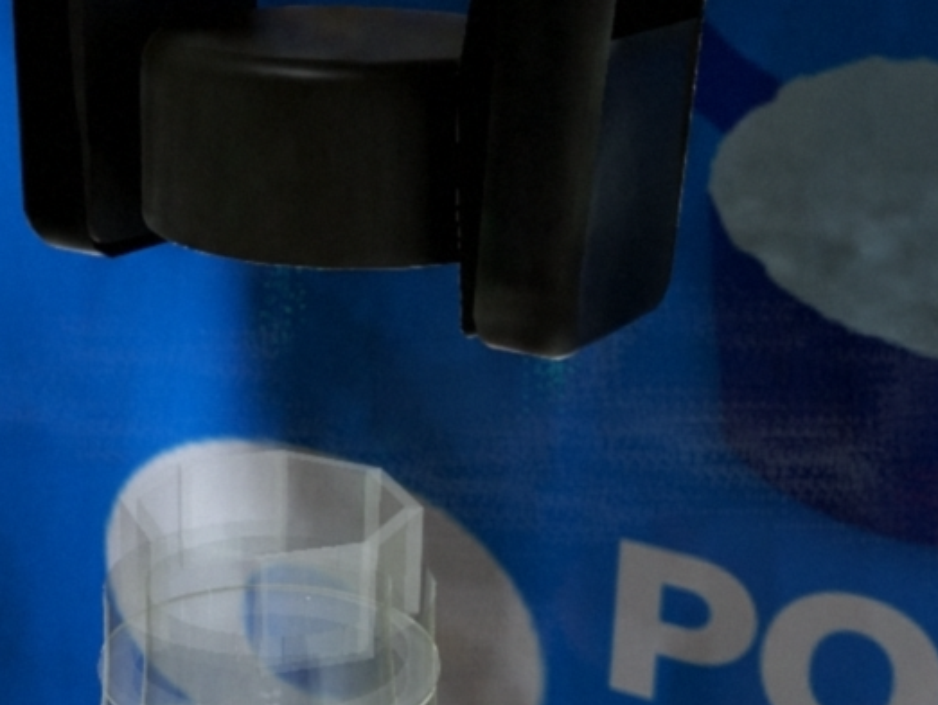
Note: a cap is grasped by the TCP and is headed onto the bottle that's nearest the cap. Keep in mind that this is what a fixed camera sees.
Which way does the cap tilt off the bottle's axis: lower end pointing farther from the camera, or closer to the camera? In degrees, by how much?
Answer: 0 degrees
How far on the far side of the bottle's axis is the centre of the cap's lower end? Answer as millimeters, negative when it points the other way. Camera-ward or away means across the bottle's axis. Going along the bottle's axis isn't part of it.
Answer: -7.2
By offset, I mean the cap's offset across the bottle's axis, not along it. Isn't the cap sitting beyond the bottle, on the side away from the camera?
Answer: No
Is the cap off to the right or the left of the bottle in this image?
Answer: The right
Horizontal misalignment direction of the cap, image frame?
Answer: right
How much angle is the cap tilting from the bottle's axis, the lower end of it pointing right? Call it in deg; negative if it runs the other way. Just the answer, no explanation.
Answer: 1
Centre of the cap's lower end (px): (350, 216)
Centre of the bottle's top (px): (271, 500)
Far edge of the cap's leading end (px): (347, 172)
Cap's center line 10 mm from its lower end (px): (350, 78)
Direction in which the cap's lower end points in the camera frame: [-0.03, 0.92, 0.38]
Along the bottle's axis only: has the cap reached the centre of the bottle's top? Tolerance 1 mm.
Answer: No
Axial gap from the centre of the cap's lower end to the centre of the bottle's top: 25.6 mm
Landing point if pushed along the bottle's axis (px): (341, 536)
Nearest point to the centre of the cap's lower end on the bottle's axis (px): (275, 191)
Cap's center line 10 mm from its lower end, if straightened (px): (353, 79)
